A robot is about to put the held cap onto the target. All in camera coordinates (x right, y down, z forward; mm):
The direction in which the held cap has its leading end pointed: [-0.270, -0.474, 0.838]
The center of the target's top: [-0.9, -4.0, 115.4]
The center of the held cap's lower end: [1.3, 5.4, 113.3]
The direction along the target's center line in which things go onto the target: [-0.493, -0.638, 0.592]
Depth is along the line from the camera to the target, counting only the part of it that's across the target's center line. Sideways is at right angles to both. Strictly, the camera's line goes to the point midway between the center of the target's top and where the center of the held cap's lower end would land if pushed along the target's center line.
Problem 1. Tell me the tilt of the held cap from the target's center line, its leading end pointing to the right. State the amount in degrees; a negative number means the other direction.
4.4
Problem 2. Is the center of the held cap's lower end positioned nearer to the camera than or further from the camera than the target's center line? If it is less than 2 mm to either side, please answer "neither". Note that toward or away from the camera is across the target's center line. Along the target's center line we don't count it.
further
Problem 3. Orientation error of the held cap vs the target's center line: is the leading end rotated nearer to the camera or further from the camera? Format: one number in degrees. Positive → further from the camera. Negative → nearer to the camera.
20.9
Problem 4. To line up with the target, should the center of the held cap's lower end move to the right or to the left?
right
